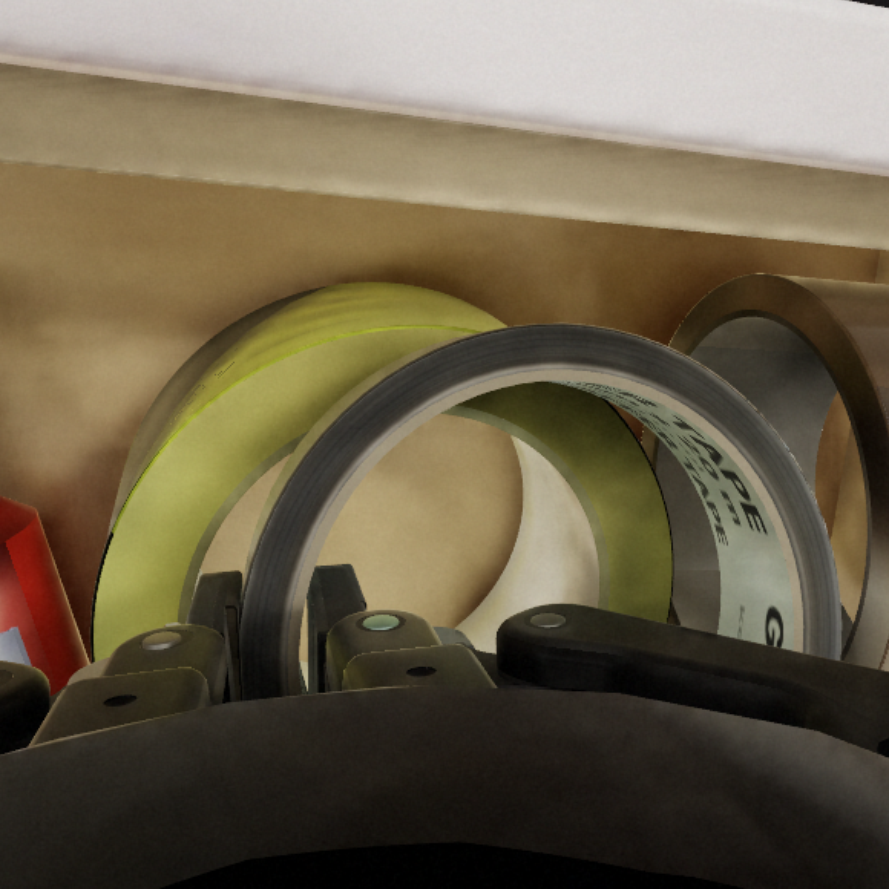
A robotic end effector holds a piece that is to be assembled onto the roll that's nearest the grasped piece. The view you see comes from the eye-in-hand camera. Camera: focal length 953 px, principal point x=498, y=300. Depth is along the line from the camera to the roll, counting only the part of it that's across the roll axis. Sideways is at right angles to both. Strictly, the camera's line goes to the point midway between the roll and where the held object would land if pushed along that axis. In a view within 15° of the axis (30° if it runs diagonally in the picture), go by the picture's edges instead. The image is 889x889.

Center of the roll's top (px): x=406, y=614
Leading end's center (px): x=519, y=599
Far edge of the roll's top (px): x=517, y=828
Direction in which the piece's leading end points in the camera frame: [-0.23, 0.08, 0.97]
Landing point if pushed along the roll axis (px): x=495, y=560

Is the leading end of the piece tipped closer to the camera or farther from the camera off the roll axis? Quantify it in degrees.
15 degrees farther

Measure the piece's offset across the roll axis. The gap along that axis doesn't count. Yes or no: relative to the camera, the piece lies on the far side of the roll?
No

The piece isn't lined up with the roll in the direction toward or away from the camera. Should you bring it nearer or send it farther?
Farther
